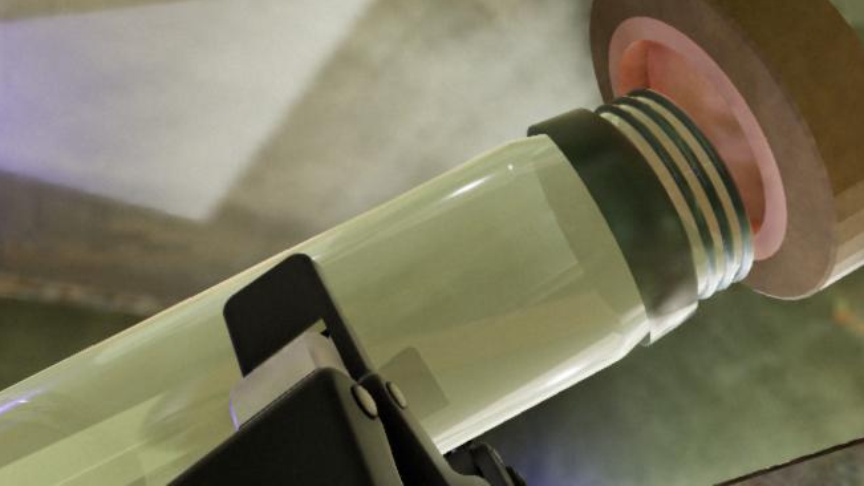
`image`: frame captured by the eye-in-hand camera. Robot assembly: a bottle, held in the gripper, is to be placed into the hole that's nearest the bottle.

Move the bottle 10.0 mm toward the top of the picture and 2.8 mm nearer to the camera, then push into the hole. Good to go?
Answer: Not yet. Tilt the bottle's rear end 3° toward the bottom of the picture, pivoting on its leading end. Then make that move, and slide it straight in.
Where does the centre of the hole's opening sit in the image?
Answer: [681, 143]
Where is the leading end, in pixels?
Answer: [679, 184]
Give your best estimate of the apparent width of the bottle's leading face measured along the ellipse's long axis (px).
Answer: 219 px
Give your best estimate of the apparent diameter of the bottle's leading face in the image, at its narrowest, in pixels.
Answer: 88 px
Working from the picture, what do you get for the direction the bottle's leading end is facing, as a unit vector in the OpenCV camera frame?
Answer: [0.89, -0.45, 0.07]
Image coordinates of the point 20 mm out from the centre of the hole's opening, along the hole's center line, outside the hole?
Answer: [622, 177]
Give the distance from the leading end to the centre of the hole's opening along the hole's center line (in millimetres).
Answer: 6.0 mm
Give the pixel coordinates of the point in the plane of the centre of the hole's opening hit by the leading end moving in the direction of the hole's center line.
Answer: [696, 174]
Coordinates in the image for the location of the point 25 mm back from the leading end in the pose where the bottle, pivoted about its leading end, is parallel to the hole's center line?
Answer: [605, 226]
